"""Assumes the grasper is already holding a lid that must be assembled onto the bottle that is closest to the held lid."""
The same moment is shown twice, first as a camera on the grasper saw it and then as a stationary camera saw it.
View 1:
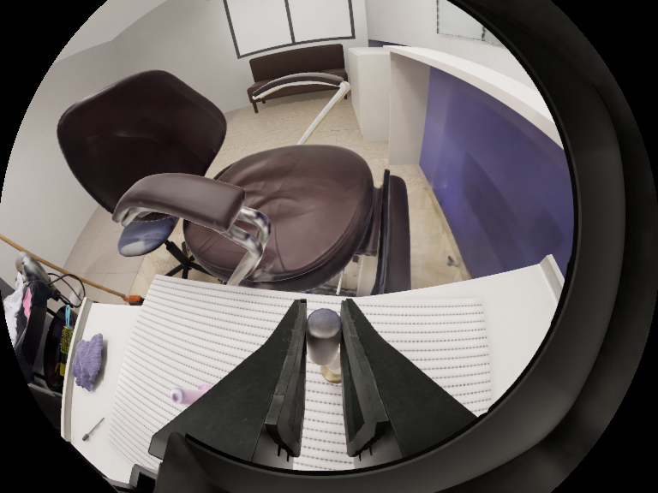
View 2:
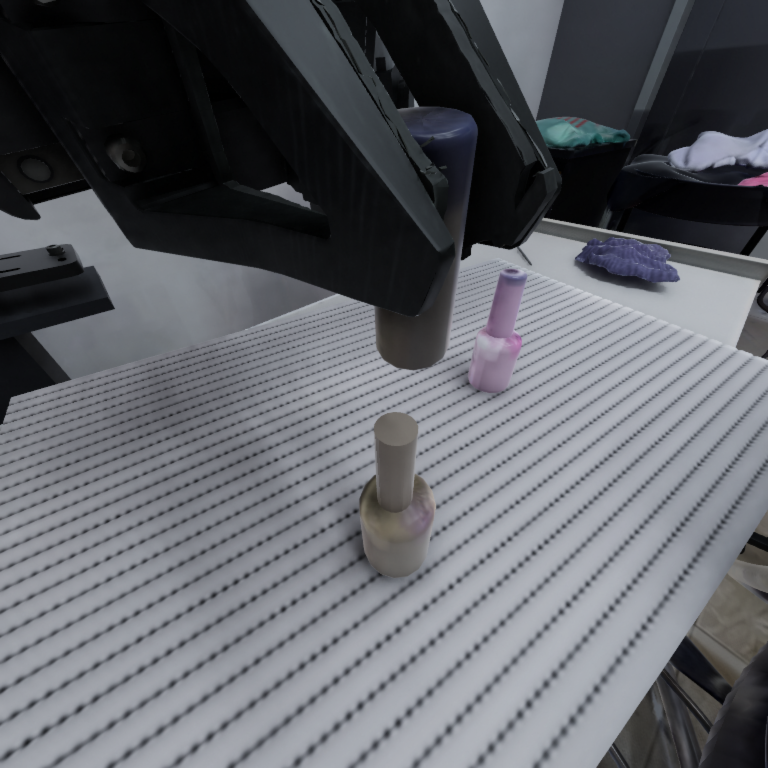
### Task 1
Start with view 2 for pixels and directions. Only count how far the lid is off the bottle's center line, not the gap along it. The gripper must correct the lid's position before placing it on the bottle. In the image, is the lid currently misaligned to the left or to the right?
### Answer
To the right
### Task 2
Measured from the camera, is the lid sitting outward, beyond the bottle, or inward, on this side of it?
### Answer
Outward
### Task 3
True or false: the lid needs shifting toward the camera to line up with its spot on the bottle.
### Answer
True
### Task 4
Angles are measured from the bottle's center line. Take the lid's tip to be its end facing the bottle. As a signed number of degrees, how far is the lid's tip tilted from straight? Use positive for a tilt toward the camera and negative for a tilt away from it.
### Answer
-11°
